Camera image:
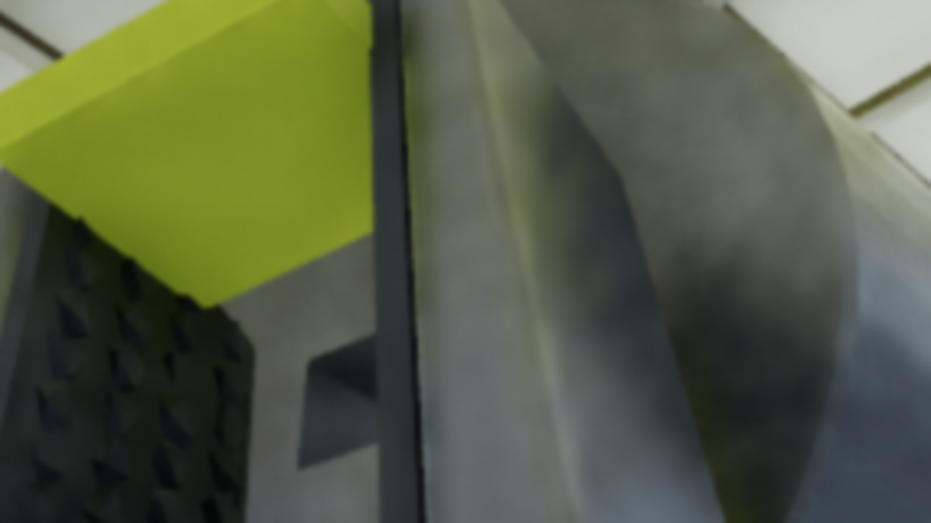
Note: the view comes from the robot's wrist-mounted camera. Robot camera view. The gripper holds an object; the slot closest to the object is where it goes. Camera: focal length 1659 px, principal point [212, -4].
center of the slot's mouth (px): [439, 363]
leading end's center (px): [339, 219]
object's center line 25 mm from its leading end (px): [137, 44]
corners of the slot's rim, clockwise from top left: [307, 360], [595, 244], [599, 366], [296, 471]
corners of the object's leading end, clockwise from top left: [196, 258], [482, 120], [497, 175], [202, 313]
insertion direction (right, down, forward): [0.72, 0.53, 0.45]
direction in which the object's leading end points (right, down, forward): [0.56, 0.53, 0.63]
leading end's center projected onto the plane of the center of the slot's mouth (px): [490, 321]
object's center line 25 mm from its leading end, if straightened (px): [80, 44]
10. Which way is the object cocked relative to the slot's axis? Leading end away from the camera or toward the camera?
away
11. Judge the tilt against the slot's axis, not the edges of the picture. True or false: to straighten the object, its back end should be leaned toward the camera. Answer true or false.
false
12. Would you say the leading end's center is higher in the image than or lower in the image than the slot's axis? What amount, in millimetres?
higher, 4.9 mm
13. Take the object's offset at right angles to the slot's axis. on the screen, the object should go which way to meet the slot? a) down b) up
a
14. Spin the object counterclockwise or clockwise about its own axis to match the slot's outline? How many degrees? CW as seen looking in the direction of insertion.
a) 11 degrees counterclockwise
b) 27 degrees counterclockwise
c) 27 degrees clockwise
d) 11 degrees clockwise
d
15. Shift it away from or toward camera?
Away
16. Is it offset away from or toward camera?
Toward
